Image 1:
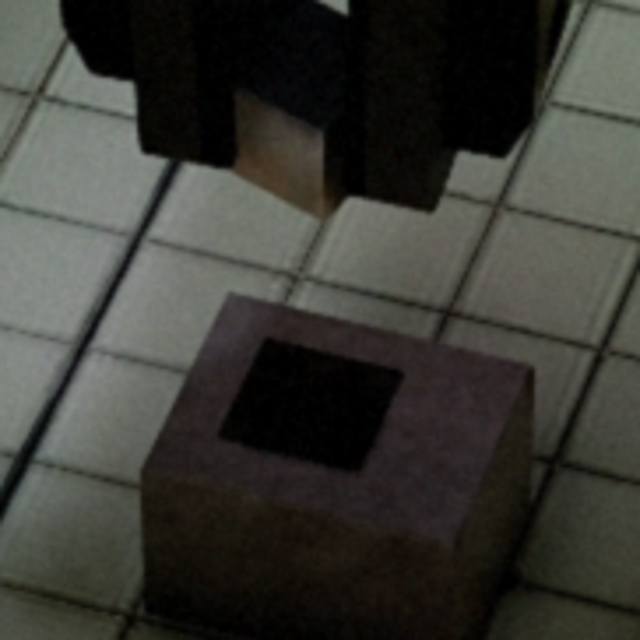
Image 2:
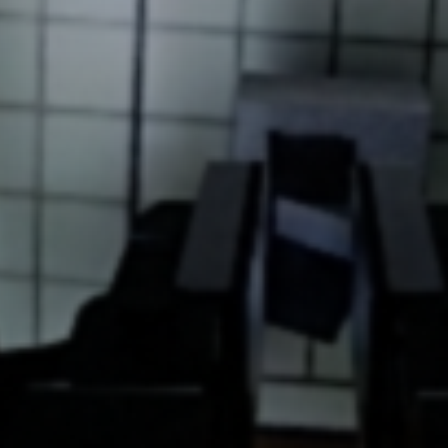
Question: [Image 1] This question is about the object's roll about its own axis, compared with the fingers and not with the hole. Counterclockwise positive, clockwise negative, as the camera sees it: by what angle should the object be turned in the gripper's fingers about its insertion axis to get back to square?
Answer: 20°

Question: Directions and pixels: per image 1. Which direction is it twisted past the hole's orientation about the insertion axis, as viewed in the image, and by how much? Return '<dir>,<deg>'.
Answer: clockwise,17

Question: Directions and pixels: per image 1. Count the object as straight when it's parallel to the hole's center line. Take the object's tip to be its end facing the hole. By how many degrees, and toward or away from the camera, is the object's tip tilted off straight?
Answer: 5 degrees, away from the camera.
